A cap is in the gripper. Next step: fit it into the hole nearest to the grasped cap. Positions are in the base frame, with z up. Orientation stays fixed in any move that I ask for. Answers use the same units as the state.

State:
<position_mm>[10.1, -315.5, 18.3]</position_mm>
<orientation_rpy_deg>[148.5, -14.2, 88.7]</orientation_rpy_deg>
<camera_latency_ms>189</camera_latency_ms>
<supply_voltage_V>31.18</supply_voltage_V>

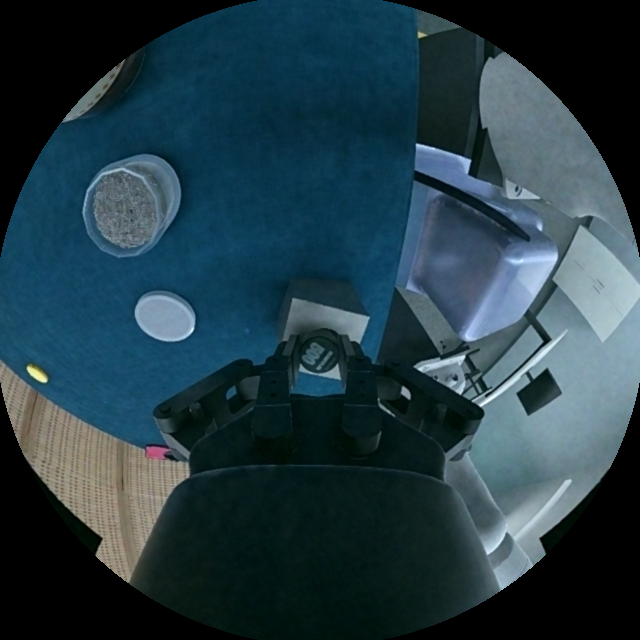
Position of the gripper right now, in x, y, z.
[10.1, -315.5, 18.3]
